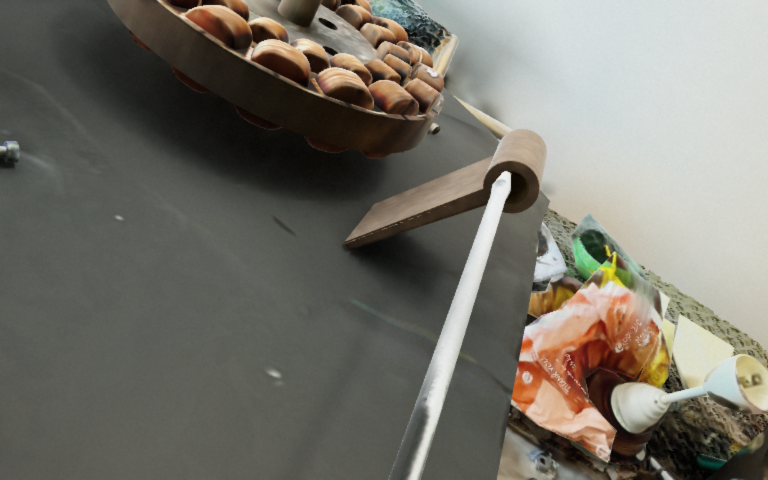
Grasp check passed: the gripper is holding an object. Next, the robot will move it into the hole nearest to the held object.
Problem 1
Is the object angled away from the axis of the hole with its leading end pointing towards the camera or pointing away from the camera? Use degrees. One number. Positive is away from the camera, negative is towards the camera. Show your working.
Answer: Leading end at [506, 175]
50 mm back along its center line: [484, 241]
If it were straight, that would be at [484, 237]
The difference has a component of 3.7 px away from the camera
At about 3.63 px/mm, that's 3.7 / 3.63 = 1.0 mm
Its tail end leans asin(1.0 / 50) = 1° that way, so its leading end points towards the camera
Answer: -1
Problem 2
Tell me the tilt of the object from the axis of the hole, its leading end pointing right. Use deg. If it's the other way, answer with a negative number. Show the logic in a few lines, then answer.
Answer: Leading end at [506, 175]
50 mm back along its center line: [484, 241]
If it were straight, that would be at [484, 237]
The difference has a component of 1.4 px right
At about 4.01 px/mm, that's 1.4 / 4.01 = 0.3 mm
Its tail end leans asin(0.3 / 50) = 0° that way
Answer: 0
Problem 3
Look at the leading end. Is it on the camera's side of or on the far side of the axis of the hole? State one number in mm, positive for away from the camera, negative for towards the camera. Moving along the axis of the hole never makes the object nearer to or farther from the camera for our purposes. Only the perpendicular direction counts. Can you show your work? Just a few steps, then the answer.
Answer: Leading end at [506, 175], hole at [510, 187]
Gap along the axis ≈ 8.3 mm
Pushed straight in, it lands at [508, 168]
Its miss has a component of 18.1 px towards the camera
Scale that way ≈ 2.94 px/mm
Offset = 18.1 / 2.94 = 6.2 mm
Answer: -6.2
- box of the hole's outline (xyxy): [494, 172, 527, 203]
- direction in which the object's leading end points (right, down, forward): [0.26, -0.41, 0.88]
